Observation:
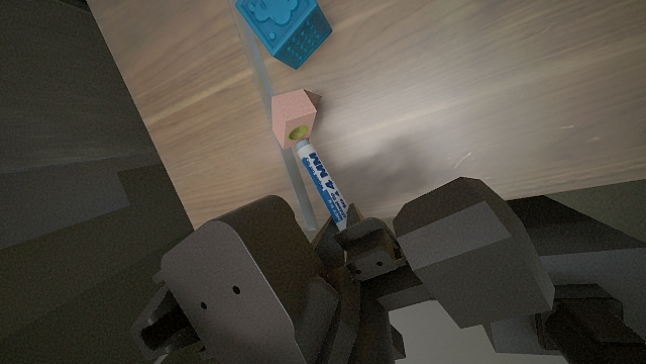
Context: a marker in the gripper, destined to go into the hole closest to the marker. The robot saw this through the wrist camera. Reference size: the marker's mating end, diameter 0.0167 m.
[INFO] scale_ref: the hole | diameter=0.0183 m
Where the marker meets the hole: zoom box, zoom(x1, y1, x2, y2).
zoom(260, 110, 370, 220)
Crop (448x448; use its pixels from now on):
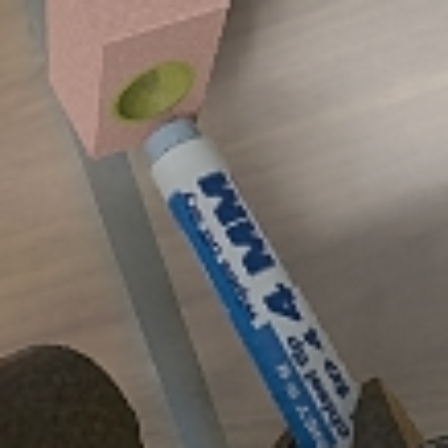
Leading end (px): (162, 122)
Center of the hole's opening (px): (153, 93)
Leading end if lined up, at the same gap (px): (157, 98)

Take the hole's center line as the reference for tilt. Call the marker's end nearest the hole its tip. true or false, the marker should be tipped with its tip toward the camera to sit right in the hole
false
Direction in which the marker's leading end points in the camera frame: [-0.49, -0.86, 0.15]
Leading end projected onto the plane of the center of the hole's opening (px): (159, 117)
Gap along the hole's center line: 2 mm
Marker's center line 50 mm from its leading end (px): (265, 304)

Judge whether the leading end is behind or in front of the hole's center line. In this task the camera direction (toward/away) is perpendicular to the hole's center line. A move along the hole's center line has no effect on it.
Behind

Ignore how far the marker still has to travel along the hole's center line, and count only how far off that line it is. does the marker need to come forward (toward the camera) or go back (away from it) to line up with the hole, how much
forward, 11 mm
